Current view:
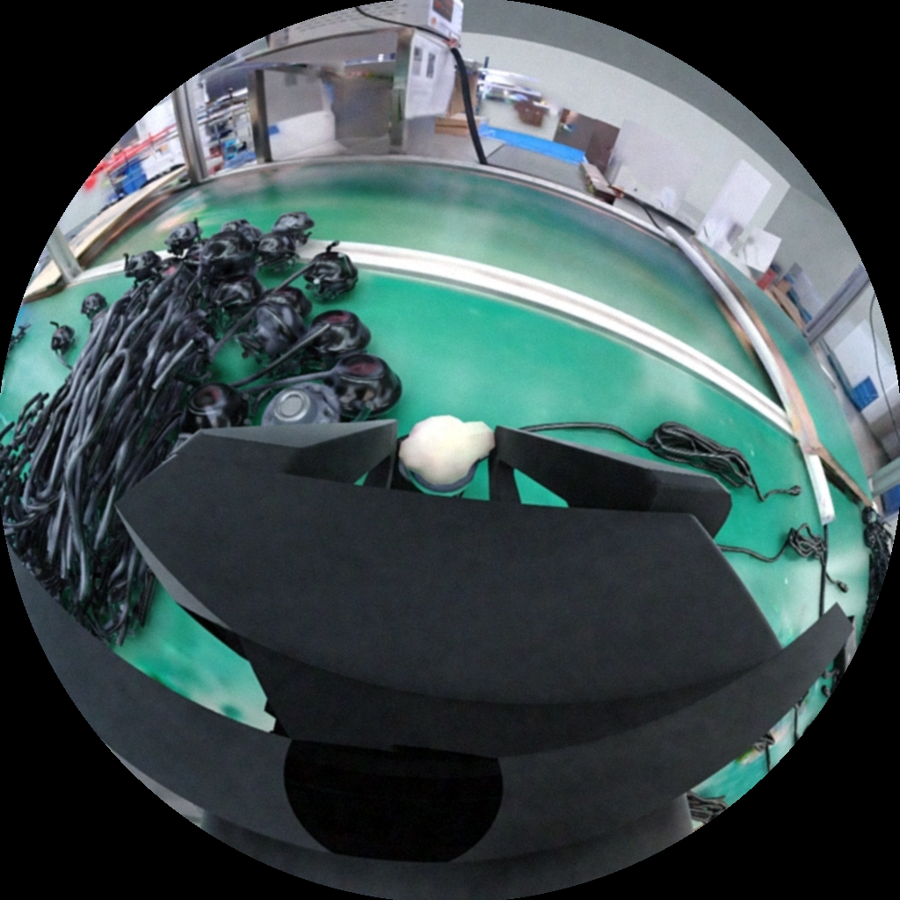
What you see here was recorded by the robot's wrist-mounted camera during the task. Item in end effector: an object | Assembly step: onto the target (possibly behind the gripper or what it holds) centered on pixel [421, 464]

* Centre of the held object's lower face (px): x=441, y=463
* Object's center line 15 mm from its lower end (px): x=445, y=445
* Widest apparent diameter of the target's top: 47 px
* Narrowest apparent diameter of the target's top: 43 px
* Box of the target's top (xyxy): [397, 443, 444, 486]
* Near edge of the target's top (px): x=417, y=485
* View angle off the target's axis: 23°
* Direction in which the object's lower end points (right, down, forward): [-0.11, 0.41, 0.90]
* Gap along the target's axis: 13.4 mm
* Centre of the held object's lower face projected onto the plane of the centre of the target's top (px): x=438, y=476
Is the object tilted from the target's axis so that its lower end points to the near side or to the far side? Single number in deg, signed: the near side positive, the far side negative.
-1
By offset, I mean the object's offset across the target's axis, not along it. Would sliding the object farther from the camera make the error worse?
No
